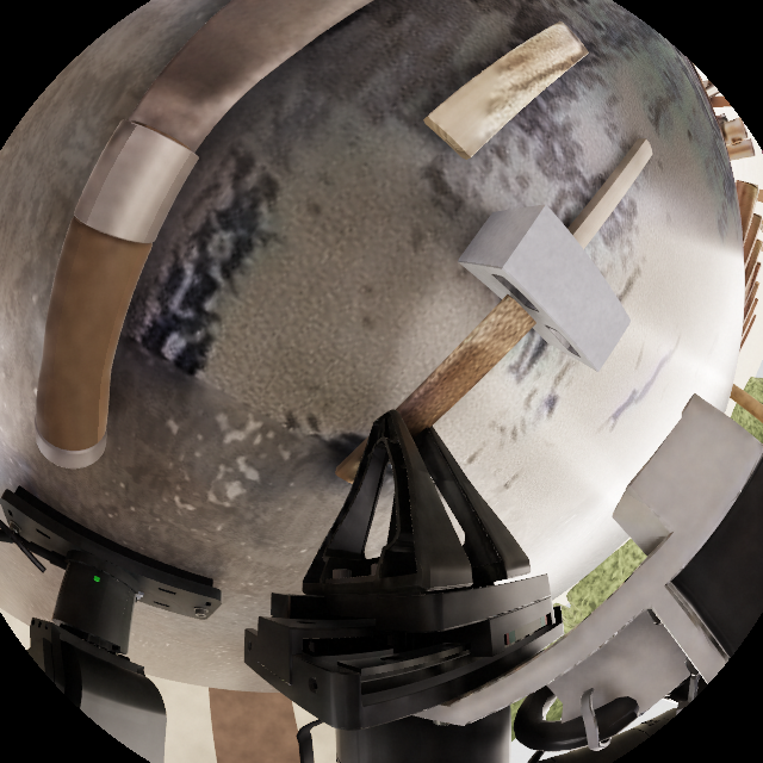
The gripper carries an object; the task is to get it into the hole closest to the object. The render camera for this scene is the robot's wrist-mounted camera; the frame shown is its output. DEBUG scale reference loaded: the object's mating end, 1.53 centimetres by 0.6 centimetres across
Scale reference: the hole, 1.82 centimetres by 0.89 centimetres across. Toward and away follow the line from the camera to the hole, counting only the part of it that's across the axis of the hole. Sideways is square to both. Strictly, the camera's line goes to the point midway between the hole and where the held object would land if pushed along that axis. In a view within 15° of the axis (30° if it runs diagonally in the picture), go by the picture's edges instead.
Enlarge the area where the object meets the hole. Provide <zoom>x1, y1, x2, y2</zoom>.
<zoom>420, 220, 660, 460</zoom>
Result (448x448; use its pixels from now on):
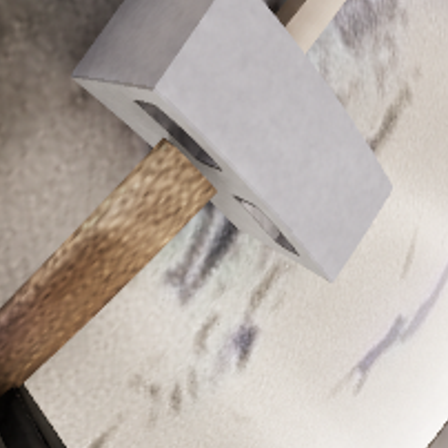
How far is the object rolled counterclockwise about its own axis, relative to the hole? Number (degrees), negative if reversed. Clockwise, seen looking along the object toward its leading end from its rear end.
3
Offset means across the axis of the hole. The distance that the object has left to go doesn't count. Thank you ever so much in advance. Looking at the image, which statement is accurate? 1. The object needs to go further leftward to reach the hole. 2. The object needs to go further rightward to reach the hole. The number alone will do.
1
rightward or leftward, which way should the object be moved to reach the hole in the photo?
leftward
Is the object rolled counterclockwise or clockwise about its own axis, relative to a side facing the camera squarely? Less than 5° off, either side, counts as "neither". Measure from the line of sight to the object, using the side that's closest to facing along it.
Clockwise
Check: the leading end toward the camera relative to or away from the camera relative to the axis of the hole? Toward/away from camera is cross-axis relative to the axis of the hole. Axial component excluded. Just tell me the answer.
Away
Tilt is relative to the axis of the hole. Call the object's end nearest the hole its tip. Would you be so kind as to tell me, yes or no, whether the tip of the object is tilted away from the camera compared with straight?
No
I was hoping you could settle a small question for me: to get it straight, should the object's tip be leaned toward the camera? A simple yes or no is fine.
No
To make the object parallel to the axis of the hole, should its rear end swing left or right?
Right
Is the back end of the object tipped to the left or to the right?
left
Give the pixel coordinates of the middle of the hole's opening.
(180, 135)
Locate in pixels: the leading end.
(192, 164)
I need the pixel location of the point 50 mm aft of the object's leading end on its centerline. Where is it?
(26, 333)
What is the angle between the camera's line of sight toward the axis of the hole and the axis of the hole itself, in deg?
78°
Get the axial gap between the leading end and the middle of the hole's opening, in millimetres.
2.3 mm
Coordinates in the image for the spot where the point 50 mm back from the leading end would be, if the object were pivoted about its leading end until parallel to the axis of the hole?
(42, 363)
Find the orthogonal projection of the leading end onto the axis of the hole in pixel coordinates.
(173, 145)
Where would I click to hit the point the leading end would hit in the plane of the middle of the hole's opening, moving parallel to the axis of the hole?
(198, 155)
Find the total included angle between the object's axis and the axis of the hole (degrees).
12°
